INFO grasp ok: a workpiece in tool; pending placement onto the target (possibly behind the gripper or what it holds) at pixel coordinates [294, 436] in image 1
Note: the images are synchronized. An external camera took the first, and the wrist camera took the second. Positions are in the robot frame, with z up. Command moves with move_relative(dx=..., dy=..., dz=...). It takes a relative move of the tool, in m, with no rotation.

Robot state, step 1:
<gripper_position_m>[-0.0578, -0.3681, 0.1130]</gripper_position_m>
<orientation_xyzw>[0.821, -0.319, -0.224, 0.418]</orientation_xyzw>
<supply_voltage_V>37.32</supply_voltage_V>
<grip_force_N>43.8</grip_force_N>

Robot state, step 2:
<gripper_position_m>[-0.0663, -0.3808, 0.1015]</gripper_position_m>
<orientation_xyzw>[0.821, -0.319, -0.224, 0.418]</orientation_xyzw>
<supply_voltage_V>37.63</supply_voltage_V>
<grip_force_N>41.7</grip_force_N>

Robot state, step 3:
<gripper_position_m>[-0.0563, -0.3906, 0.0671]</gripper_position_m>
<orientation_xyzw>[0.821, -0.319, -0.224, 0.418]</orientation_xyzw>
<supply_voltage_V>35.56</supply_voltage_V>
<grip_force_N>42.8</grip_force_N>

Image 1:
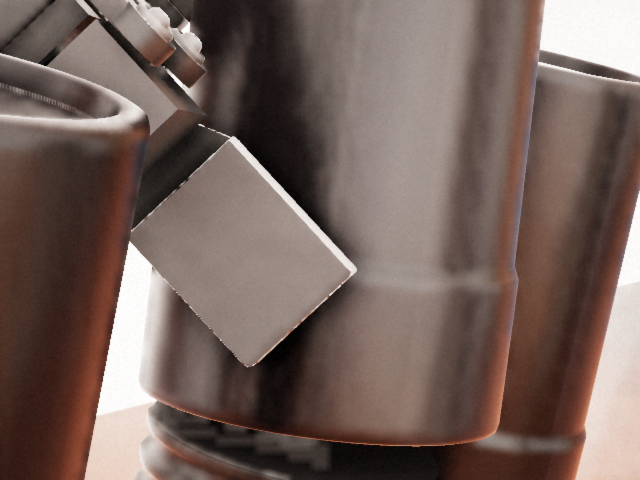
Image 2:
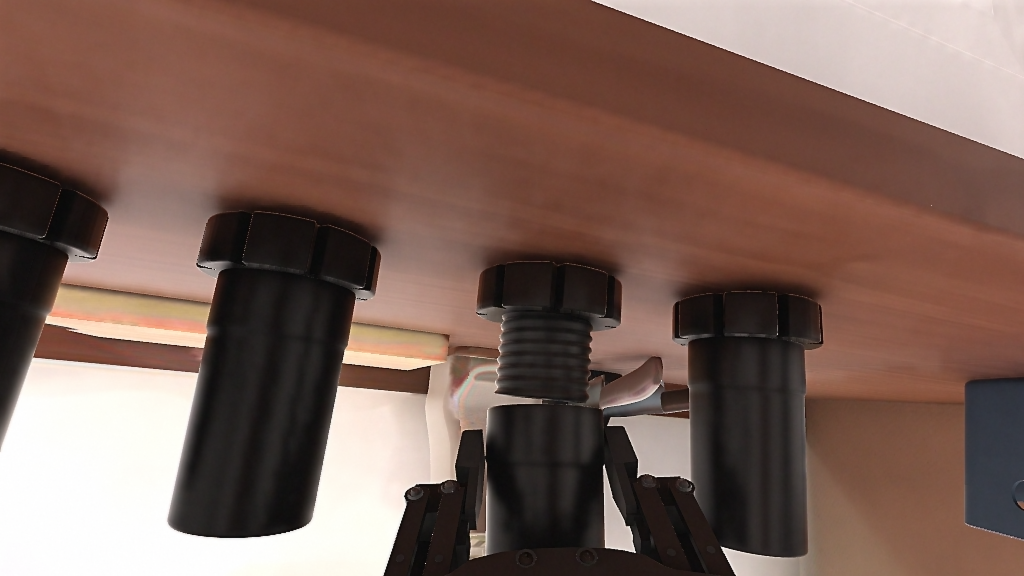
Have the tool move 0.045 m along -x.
move_relative(dx=-0.0450, dy=0.0000, dz=0.0000)
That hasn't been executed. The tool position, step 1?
[-0.0578, -0.3681, 0.1130]
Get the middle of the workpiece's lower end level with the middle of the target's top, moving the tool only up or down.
move_relative(dx=0.0000, dy=0.0000, dz=-0.0038)
